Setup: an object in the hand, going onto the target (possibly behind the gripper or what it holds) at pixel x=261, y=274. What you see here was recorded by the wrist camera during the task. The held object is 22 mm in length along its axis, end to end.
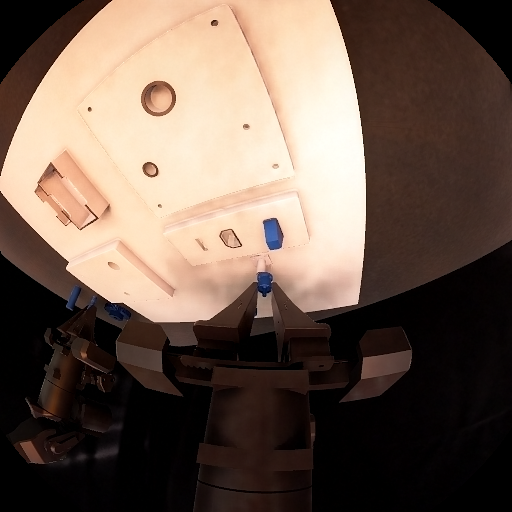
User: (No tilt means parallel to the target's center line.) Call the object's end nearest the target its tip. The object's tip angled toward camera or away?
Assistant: away
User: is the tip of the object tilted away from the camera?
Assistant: yes
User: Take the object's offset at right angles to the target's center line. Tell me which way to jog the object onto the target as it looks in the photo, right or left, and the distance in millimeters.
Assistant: Left, 3.7 millimeters
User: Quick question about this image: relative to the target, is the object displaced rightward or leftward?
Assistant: It's displaced rightward.
